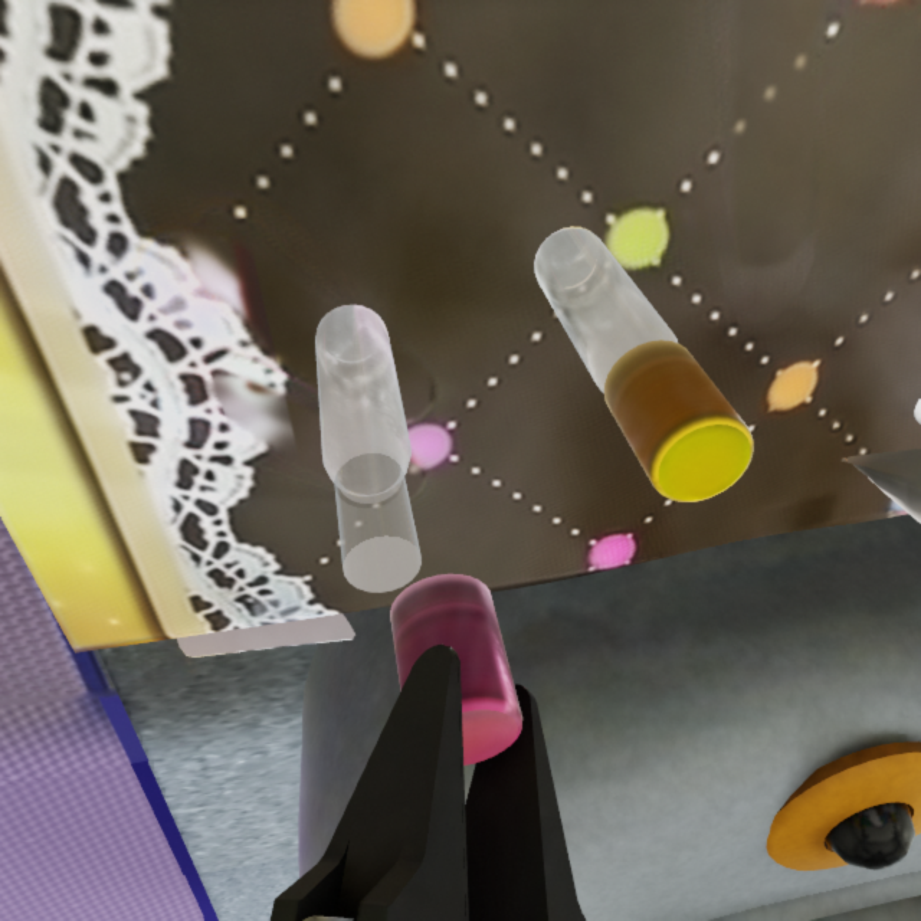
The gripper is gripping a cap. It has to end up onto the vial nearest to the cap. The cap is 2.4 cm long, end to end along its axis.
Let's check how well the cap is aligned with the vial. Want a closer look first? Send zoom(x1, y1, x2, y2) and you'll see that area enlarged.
zoom(290, 440, 610, 760)
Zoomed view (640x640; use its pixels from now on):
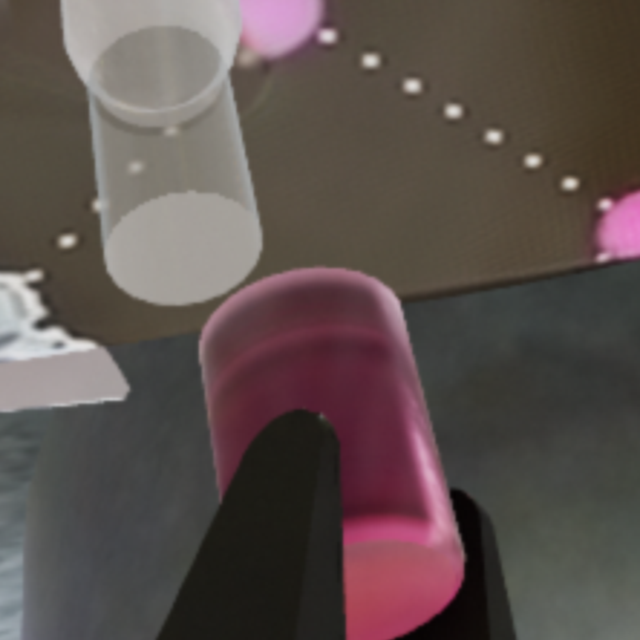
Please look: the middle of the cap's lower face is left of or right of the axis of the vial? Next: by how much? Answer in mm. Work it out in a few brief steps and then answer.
Leading end at (301, 335), vial at (183, 249)
Gap along the axis ≈ 3.2 mm
Pushed straight on, it lands at (295, 306)
Its miss has a component of 99.1 px right
Scale that way ≈ 12.38 px/mm
Offset = 99.1 / 12.38 = 8.0 mm
Answer: 8.0 mm right
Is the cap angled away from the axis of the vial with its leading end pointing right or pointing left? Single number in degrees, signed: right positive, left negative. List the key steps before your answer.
Leading end at (301, 335)
20 mm back along its center line: (346, 554)
If it were straight, that would be at (347, 543)
The difference has a component of 2.9 px left
At about 13.86 px/mm, that's 2.9 / 13.86 = 0.2 mm
Its tail end leans asin(0.2 / 20) = 1° that way, so its leading end points right
Answer: 1
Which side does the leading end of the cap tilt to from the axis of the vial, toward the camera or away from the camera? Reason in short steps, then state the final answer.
If it were straight, the cap would be seen about 49° from end-on
It's seen about 53° from end-on
Its tail end leans 53 - 49 = 4° away from the camera, so its leading end points toward the camera
Answer: Toward
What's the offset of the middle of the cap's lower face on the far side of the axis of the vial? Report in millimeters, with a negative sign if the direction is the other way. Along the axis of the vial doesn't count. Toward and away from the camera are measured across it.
9.1
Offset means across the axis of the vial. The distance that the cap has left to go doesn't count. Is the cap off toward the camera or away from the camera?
away from the camera
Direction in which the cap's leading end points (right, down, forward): [-0.18, -0.66, 0.73]
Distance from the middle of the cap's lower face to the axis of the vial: 12.1 mm
